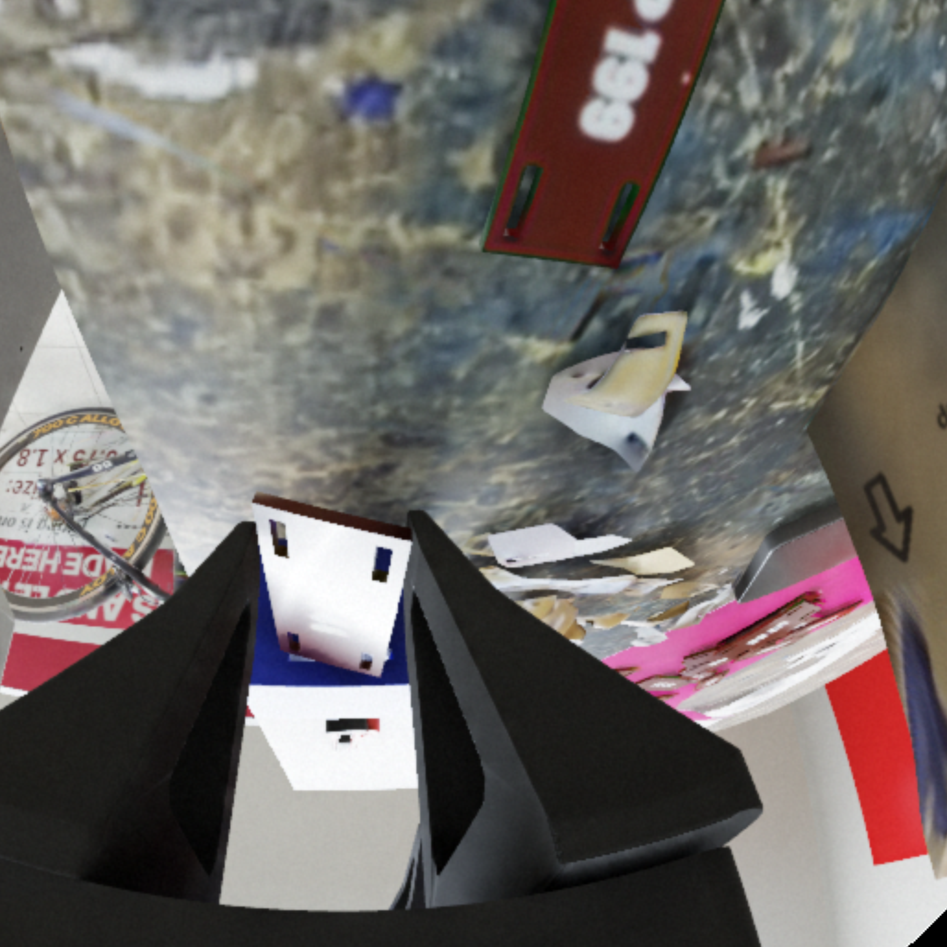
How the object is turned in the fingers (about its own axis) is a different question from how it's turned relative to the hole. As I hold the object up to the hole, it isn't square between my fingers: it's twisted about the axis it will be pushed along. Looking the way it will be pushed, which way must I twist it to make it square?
Counterclockwise
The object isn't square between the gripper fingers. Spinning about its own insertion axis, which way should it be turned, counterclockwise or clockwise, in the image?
counterclockwise
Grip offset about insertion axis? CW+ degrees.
+16°
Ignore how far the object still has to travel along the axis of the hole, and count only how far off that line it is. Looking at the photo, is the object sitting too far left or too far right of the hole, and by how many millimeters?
Too far left, 2.6 mm
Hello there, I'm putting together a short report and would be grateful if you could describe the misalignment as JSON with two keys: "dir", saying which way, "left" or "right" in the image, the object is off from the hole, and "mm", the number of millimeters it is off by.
{"dir": "left", "mm": 2.6}
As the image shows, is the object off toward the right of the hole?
No
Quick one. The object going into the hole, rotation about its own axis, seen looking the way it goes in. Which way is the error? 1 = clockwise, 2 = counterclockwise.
1
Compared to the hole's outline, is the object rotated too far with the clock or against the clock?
with
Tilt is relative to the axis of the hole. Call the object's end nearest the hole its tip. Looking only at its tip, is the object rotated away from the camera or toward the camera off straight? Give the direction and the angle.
Toward the camera, 3°
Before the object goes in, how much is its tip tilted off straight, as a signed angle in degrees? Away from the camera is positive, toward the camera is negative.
-3°
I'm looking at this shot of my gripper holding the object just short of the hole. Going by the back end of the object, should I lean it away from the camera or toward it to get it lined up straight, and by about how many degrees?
Toward the camera, 3°
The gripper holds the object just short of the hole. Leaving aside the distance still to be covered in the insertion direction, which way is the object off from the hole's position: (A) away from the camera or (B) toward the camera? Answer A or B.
B
